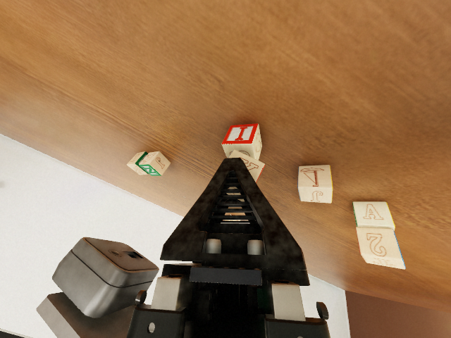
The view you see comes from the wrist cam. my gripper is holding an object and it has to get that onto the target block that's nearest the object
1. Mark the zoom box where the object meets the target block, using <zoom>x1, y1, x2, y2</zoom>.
<zoom>180, 110, 280, 210</zoom>
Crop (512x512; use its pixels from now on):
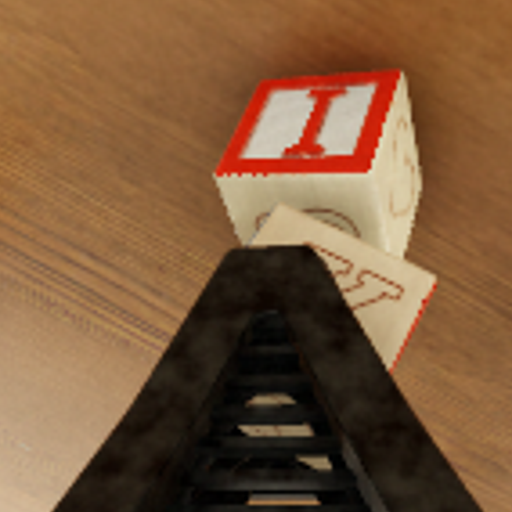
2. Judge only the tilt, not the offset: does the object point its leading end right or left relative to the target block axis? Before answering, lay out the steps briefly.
Leading end at (344, 279)
20 mm back along its center line: (293, 366)
If it were straight, that would be at (317, 368)
The difference has a component of 22.9 px left
At about 5.93 px/mm, that's 22.9 / 5.93 = 3.9 mm
Its rear end leans asin(3.9 / 20) = 11° that way, so its leading end points right
=> right
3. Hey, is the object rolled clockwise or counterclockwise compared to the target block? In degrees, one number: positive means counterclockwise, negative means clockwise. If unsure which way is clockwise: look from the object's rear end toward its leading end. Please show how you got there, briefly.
Across its leading end, its midline runs from (272, 244) to (420, 317)
Matched to the target block, that would run from (276, 262) to (422, 299)
So it's rolled about 22° clockwise
=> -22
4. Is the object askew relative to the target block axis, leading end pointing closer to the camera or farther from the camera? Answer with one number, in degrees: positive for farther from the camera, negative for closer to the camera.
-8
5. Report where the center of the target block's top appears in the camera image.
(306, 234)
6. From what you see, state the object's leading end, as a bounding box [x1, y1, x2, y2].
[268, 196, 442, 352]
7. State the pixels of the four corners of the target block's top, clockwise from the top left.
(210, 175), (371, 172), (396, 290), (255, 284)
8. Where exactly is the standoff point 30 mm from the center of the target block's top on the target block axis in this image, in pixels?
(259, 363)
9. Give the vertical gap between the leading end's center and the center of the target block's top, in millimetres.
6.8 mm
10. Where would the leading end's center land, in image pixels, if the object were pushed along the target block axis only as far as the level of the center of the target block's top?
(353, 252)
